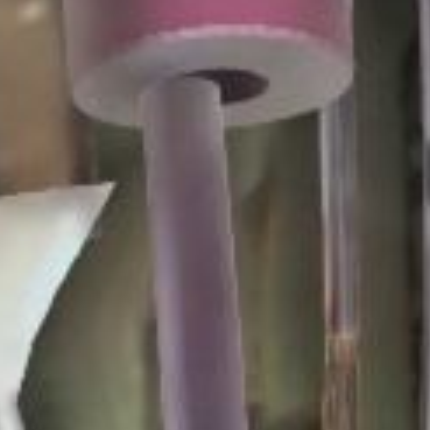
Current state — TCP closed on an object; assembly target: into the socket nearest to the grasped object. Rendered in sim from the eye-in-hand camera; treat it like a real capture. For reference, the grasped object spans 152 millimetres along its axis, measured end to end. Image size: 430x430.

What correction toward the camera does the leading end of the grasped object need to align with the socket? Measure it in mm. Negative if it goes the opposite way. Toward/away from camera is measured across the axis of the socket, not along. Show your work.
Leading end at (179, 90), socket at (212, 88)
Gap along the axis ≈ 0.8 mm
Pushed straight in, it lands at (178, 79)
Its miss has a component of 11.4 px toward the camera
Scale that way ≈ 5.3 px/mm
Offset = 11.4 / 5.3 = 2.2 mm
Answer: -2.2
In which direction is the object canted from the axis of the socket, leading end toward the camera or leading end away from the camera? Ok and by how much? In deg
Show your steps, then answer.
If it were straight, the object would be seen about 70° from end-on
It's seen about 69° from end-on
Its rear end leans 70 - 69 = 1° toward the camera, so its leading end points away from the camera
Answer: away, 1°
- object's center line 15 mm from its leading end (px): (199, 321)
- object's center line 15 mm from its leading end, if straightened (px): (199, 322)
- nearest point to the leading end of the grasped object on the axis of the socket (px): (213, 99)
